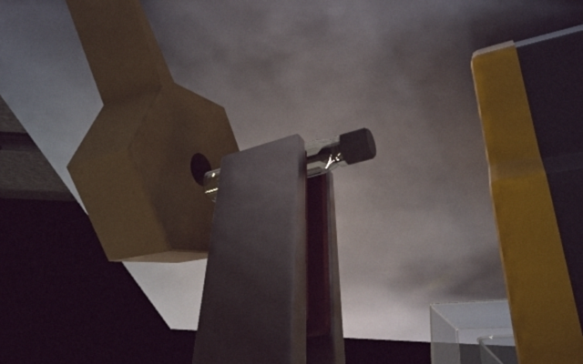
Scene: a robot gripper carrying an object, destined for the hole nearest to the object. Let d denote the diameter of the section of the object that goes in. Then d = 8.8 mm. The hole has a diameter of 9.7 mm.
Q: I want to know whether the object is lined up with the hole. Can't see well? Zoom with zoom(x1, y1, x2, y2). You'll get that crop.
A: zoom(130, 110, 270, 250)
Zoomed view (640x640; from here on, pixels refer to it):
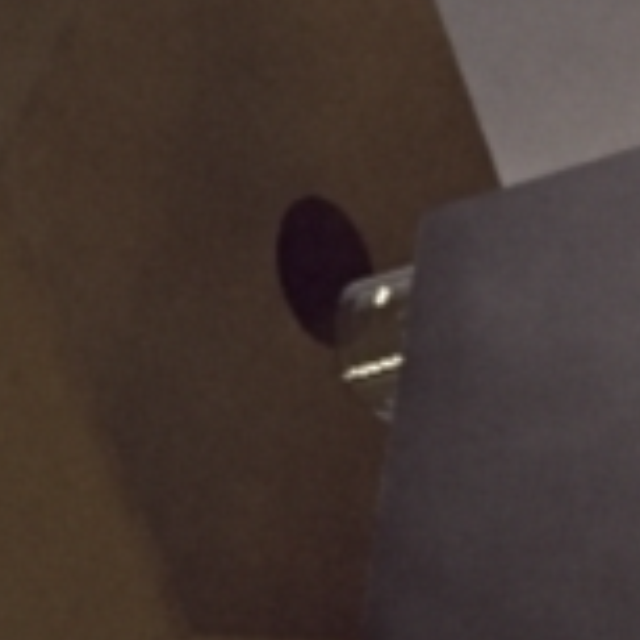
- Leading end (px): (370, 352)
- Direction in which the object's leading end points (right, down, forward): [-0.88, 0.23, 0.41]
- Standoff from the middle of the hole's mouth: 0.002 m
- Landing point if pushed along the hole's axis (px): (343, 358)
